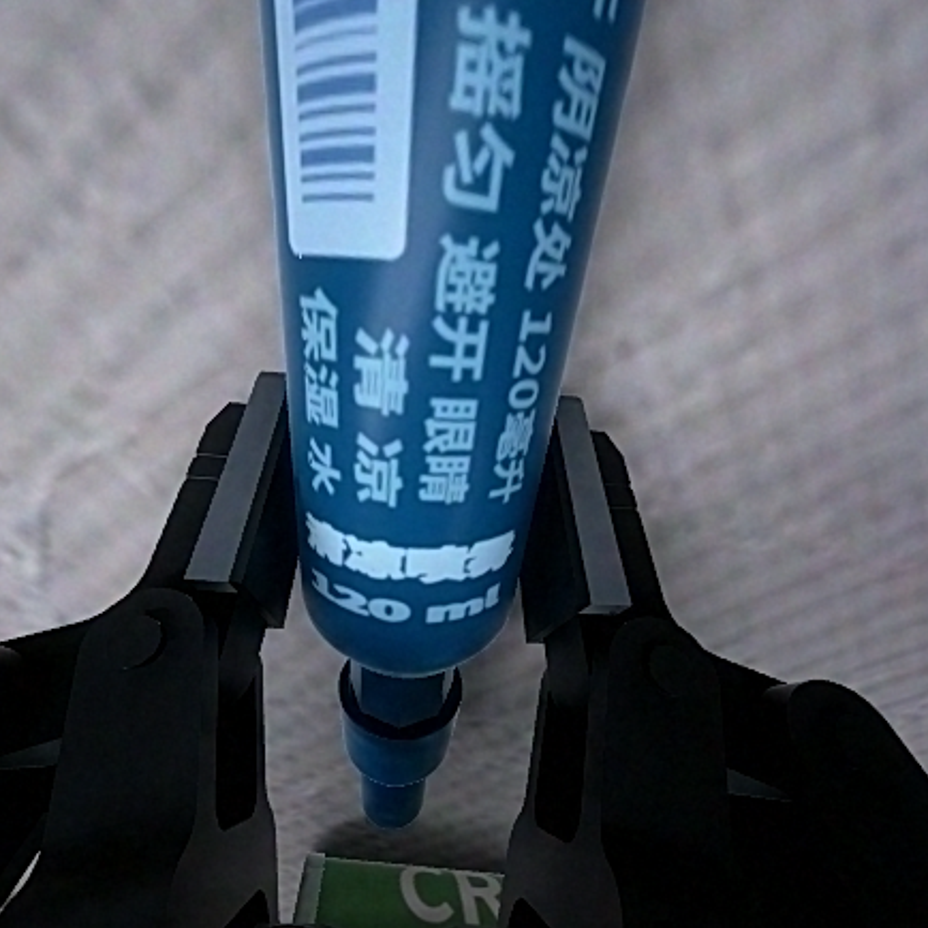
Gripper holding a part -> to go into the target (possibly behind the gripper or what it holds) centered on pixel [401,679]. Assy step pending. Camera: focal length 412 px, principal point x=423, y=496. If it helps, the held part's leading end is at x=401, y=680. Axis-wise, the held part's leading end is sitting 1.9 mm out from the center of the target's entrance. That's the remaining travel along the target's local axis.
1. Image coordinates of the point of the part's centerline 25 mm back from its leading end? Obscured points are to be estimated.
x=408, y=591

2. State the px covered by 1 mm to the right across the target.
4.4

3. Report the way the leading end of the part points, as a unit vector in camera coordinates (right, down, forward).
[-0.07, 0.89, 0.45]

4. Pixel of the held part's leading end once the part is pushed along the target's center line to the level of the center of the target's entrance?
x=401, y=686

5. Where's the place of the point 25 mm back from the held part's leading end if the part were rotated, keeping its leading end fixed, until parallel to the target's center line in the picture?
x=408, y=590

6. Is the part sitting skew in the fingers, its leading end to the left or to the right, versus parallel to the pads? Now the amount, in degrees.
0°

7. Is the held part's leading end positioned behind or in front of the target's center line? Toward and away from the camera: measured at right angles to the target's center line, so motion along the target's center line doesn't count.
in front

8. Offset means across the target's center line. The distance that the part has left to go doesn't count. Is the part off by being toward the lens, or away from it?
Toward the lens, 1.7 mm.

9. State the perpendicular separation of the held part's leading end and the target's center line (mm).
1.7
